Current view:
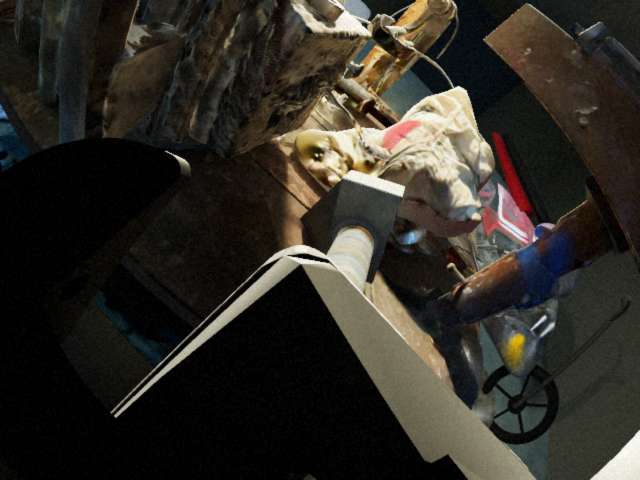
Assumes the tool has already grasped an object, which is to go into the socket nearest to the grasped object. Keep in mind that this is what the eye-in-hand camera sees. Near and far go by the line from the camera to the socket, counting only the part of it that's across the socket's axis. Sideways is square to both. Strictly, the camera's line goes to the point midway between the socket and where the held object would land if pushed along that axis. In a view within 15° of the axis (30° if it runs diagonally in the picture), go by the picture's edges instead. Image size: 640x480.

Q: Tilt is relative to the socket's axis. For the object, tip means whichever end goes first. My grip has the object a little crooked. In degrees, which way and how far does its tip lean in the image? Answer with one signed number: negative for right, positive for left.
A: 3°
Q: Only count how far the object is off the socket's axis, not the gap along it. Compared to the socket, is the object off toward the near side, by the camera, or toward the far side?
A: Toward the near side, 2.0 mm.
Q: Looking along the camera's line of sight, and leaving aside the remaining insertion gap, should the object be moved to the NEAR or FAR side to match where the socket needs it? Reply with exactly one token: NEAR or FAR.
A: FAR
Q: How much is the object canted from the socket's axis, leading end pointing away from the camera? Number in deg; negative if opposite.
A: 6
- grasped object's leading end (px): [354, 243]
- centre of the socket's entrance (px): [354, 241]
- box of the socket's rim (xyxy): [335, 223, 373, 258]
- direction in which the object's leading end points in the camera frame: [0.24, -0.33, 0.91]
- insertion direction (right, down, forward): [0.32, -0.40, 0.86]
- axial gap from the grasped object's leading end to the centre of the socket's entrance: 5.9 mm
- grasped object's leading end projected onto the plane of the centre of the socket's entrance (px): [356, 240]
